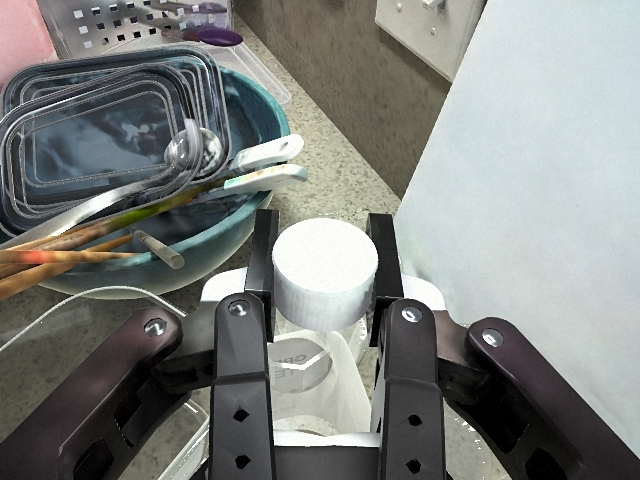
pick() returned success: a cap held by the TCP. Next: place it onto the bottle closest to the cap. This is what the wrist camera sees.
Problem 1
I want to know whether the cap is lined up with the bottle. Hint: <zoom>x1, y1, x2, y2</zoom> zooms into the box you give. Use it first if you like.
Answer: <zoom>210, 220, 420, 430</zoom>
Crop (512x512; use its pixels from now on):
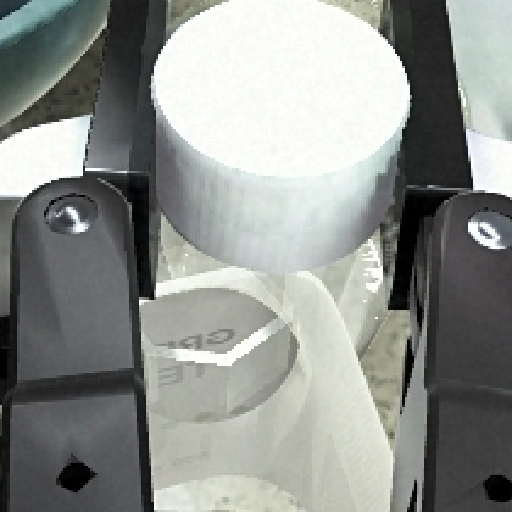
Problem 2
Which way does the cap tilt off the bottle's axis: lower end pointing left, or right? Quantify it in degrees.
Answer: 1° left
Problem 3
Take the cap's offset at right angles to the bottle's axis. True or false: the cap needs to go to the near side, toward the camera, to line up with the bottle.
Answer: True
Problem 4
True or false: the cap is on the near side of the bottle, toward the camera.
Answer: False
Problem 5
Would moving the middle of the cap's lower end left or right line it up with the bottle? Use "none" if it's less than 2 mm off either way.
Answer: Left
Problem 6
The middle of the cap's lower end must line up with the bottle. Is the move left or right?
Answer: Left
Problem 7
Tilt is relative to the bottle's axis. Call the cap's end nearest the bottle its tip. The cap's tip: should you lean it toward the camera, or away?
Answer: away
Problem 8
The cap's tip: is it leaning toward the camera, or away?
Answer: toward
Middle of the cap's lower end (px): [272, 173]
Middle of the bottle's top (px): [202, 273]
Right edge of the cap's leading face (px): [393, 179]
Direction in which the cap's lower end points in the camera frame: [-0.06, 0.72, 0.69]
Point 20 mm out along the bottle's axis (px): [202, 180]
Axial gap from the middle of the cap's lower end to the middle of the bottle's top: 6.9 mm
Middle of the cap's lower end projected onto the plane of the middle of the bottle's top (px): [270, 204]
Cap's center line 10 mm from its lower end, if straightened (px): [276, 124]
